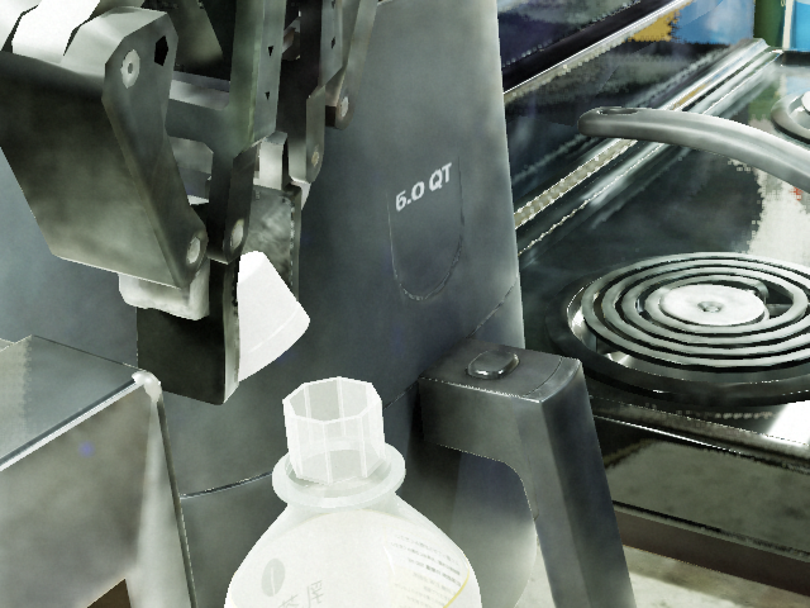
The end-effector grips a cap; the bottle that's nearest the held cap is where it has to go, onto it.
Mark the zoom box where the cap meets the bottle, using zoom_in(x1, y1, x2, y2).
zoom_in(70, 230, 420, 580)
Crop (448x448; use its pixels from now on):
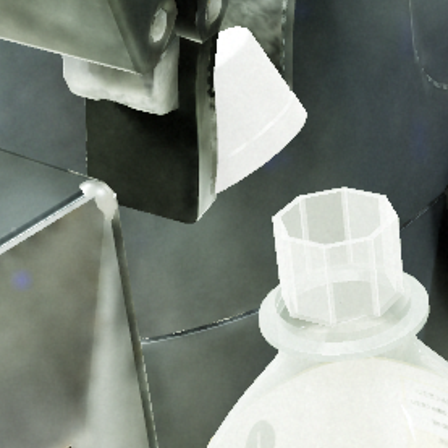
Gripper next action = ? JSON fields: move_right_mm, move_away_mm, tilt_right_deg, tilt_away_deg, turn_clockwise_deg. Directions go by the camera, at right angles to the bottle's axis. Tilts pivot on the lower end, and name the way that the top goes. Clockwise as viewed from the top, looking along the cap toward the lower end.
{"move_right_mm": 16.1, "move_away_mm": 0.9, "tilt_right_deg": 26, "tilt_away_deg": -9, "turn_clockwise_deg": 0}
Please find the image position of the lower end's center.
(240, 156)
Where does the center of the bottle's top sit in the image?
(334, 216)
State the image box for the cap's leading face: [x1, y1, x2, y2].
[173, 110, 306, 205]
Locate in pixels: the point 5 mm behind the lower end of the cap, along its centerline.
(225, 134)
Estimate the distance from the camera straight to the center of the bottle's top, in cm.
29.9 cm
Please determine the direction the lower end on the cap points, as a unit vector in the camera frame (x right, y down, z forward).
[0.52, 0.81, 0.27]
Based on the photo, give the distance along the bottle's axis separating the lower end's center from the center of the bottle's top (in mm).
15.2 mm
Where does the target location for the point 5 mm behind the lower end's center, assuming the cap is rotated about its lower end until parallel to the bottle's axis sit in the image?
(237, 132)
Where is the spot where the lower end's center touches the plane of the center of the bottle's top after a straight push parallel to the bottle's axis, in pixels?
(249, 229)
